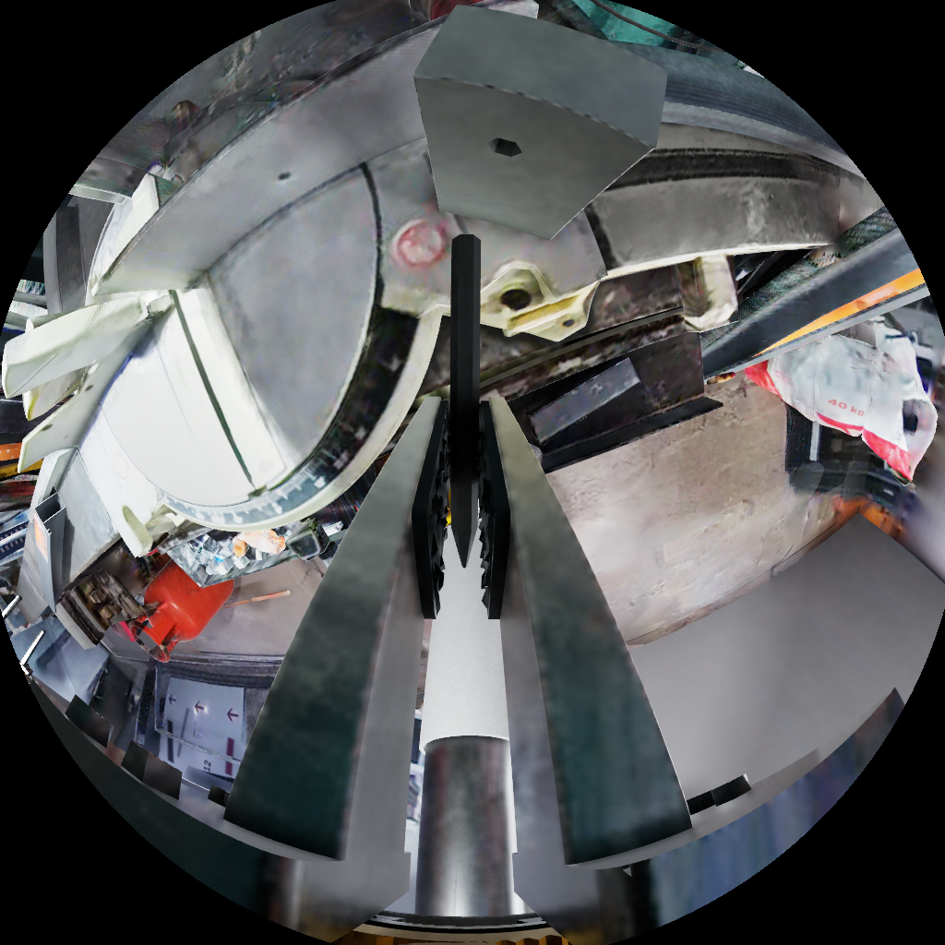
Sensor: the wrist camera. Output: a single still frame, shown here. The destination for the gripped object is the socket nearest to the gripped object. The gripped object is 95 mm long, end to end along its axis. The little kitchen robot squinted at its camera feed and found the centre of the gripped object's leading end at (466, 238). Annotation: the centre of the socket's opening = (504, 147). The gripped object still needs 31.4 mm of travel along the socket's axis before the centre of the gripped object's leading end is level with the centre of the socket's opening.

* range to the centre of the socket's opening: 10.9 cm
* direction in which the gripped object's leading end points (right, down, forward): [0.01, -0.96, -0.27]
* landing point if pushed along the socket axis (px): (496, 149)
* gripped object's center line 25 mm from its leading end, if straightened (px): (441, 323)
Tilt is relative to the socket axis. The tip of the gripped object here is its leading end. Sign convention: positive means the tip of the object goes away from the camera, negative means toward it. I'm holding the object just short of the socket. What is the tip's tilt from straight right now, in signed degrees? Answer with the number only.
9
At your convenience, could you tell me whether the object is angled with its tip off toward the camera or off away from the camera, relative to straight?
Away
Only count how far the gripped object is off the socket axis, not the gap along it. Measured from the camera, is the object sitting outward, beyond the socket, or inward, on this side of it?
Outward
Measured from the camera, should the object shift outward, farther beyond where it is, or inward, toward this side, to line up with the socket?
Inward
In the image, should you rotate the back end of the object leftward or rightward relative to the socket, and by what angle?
Leftward, 14°
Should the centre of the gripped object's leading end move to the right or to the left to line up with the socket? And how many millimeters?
2.0 mm right
